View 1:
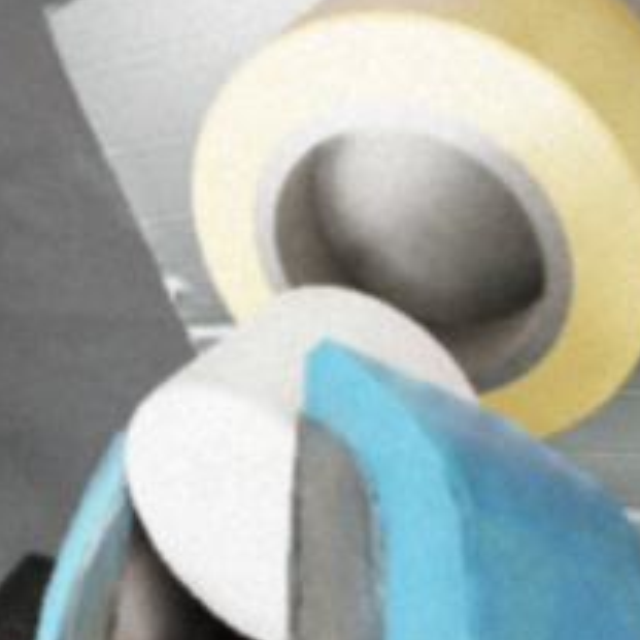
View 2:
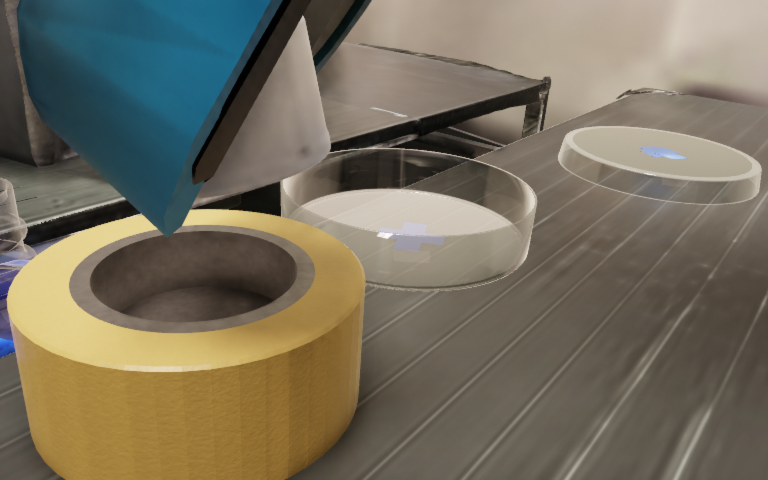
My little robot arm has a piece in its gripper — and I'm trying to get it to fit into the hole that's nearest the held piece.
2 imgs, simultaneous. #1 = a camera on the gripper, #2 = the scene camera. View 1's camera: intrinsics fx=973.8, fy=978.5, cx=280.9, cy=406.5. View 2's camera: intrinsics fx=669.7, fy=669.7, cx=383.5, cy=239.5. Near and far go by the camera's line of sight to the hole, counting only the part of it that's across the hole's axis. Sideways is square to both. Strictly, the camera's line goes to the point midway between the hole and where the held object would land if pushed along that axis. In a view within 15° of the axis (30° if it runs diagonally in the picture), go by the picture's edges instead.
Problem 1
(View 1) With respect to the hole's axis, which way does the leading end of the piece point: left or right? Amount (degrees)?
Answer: 10.7° right
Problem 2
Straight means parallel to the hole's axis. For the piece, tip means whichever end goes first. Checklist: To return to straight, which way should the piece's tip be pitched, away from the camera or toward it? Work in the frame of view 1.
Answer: The tip should be pitched 2.4° toward the camera.
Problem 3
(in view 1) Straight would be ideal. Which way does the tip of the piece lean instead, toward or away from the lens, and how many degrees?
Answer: Away from the lens, 2.4°
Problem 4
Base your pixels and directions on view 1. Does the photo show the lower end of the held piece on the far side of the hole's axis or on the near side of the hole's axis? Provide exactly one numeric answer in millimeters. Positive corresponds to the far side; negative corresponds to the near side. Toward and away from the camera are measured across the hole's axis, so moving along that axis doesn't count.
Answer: 6.0
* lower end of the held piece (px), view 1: [356, 423]
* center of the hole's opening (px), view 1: [401, 263]
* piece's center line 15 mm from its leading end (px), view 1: [292, 482]
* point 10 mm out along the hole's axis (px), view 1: [375, 299]
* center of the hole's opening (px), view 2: [197, 270]
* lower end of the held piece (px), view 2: [227, 163]
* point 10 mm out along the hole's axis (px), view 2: [195, 227]
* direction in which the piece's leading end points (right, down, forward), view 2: [0.13, 0.91, 0.40]
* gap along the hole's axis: 26.1 mm
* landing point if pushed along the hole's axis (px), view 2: [231, 283]
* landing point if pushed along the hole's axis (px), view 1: [424, 316]
